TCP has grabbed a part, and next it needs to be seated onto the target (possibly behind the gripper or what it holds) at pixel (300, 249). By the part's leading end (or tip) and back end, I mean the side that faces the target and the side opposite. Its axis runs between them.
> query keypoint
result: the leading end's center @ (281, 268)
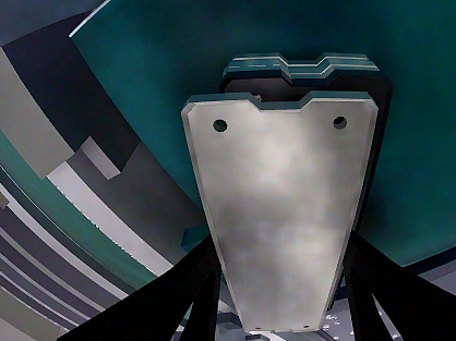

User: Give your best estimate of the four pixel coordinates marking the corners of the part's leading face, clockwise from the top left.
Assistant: (182, 96), (375, 92), (319, 325), (245, 327)

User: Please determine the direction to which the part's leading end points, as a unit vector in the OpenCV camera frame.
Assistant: [-0.04, -0.59, 0.81]

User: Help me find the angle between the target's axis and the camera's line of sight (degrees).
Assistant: 56

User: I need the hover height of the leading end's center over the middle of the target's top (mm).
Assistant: 8.6

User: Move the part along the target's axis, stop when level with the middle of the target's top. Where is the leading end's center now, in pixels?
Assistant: (280, 253)

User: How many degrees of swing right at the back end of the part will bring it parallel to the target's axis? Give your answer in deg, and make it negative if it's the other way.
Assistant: 1

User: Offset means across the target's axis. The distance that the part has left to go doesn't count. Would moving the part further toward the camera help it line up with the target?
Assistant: Yes

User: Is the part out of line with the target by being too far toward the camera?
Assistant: No

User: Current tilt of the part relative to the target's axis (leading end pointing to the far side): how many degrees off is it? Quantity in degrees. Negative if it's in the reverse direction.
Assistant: 1
